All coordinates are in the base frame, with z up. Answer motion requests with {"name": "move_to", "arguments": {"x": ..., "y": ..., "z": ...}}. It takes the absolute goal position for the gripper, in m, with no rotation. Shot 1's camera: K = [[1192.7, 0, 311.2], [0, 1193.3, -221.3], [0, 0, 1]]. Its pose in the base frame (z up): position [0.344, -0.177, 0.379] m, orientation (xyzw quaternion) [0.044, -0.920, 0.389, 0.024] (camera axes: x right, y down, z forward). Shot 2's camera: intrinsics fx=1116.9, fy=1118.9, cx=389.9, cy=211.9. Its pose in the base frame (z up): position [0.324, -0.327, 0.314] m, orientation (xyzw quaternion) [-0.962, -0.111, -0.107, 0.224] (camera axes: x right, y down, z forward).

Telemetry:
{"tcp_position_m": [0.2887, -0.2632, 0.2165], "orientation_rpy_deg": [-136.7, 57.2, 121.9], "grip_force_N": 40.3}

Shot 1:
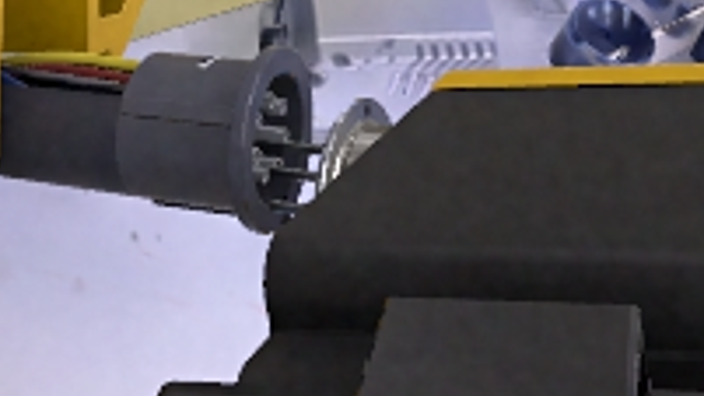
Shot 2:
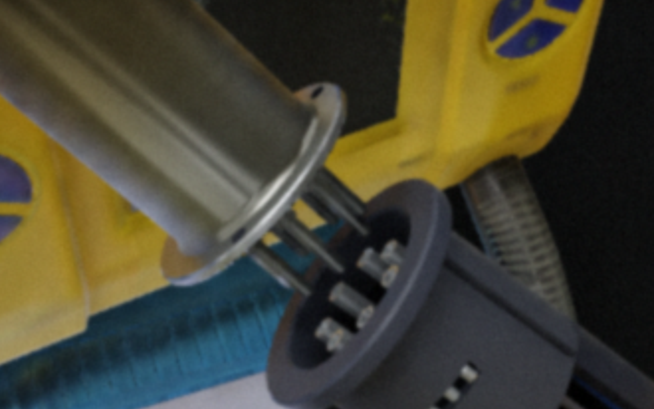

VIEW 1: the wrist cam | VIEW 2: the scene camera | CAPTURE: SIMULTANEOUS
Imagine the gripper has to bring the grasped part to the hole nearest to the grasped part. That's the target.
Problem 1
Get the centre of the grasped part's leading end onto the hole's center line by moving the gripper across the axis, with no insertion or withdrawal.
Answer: {"name": "move_to", "arguments": {"x": 0.2892, "y": -0.2683, "z": 0.2210}}
